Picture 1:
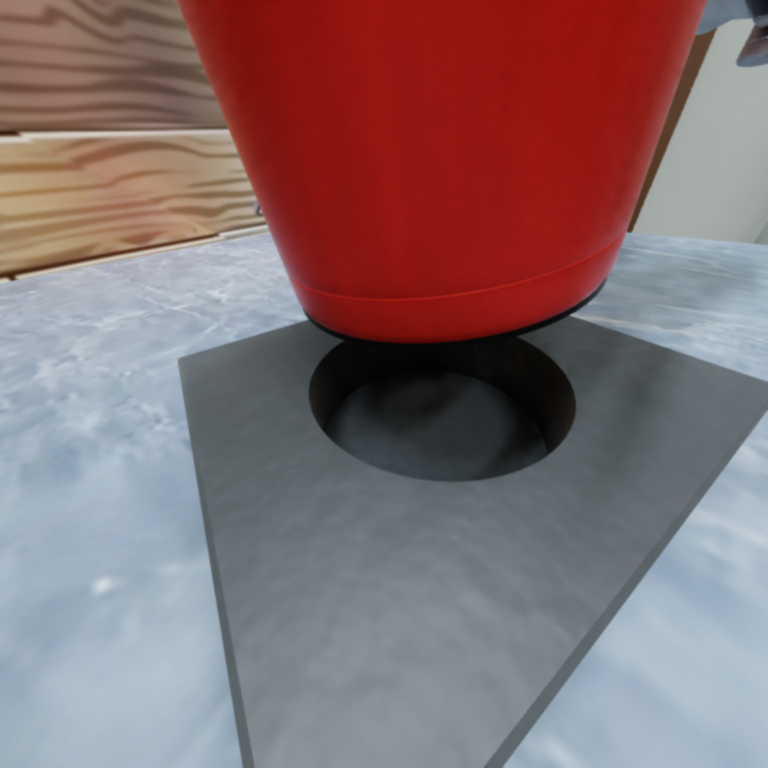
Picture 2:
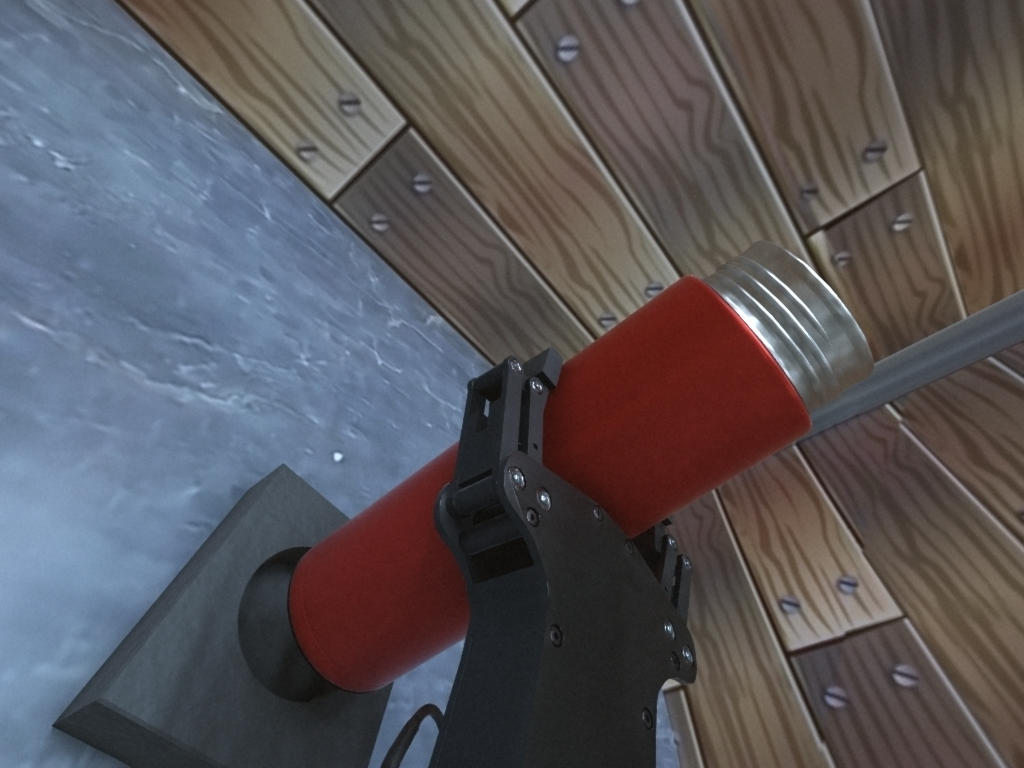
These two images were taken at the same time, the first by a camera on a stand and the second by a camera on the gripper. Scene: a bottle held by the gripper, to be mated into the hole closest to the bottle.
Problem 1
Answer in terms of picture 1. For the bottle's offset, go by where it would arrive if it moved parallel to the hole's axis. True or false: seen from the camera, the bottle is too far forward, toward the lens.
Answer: False
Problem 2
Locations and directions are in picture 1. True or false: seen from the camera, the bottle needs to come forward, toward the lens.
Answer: True
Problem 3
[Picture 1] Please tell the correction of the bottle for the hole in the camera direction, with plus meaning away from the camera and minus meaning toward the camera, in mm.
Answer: -6.1 mm
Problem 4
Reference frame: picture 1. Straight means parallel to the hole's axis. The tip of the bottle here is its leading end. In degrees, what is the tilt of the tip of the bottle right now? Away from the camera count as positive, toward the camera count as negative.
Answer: +6°
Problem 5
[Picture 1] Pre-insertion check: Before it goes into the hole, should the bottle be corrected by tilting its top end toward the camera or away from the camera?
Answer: Its top end should be tilted 6° away from the camera.
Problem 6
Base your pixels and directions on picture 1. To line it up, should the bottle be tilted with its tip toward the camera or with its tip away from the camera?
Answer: Tilt it 6° with its tip toward the camera.
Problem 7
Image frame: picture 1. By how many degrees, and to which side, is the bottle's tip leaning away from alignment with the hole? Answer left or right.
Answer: 6 degrees, right
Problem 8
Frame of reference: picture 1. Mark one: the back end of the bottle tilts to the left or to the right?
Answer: left
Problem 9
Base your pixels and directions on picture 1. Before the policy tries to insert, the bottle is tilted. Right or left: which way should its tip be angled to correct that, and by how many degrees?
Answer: Left, 6 degrees
